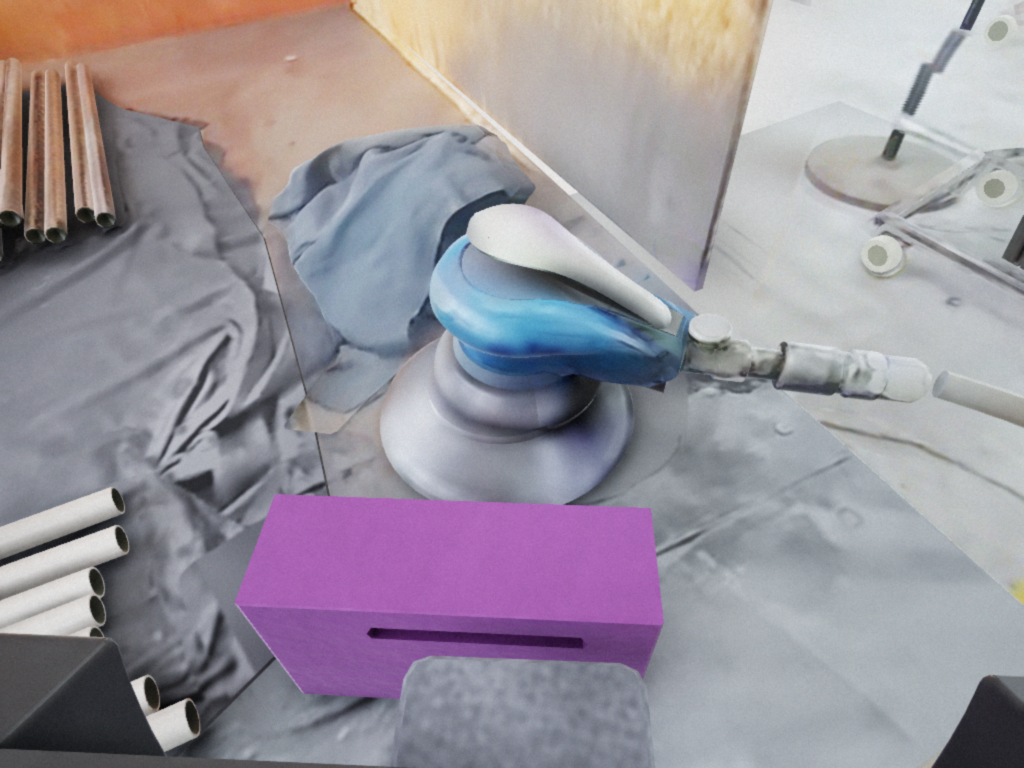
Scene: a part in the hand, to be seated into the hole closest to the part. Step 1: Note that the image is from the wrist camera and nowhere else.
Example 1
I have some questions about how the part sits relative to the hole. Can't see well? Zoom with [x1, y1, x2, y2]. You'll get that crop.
[150, 188, 730, 768]
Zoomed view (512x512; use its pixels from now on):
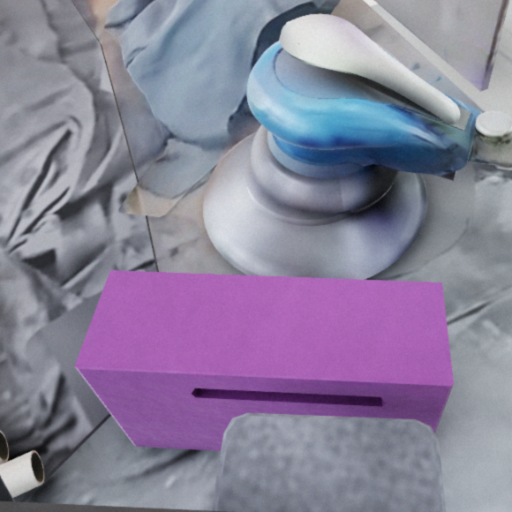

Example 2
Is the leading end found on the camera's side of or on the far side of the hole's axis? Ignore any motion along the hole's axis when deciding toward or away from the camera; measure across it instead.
Camera's side

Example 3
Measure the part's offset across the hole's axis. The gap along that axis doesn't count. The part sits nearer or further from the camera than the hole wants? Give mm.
Nearer, 15 mm.

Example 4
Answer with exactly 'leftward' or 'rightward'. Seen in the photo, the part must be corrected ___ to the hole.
leftward

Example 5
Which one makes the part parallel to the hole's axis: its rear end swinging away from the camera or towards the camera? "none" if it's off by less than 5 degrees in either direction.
none

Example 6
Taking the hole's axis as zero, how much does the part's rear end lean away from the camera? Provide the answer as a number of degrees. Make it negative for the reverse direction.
-2

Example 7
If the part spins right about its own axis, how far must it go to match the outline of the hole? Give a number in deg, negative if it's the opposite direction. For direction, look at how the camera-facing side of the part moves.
0

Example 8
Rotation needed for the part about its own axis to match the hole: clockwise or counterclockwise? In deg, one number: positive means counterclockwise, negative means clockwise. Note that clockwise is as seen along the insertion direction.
0

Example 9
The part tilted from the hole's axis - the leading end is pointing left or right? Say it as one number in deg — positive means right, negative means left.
-1
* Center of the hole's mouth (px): (287, 397)
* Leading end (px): (331, 415)
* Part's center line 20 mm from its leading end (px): (328, 493)
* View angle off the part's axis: 68 degrees
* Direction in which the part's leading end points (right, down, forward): [0.04, -0.70, 0.71]
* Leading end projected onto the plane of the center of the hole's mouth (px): (332, 381)
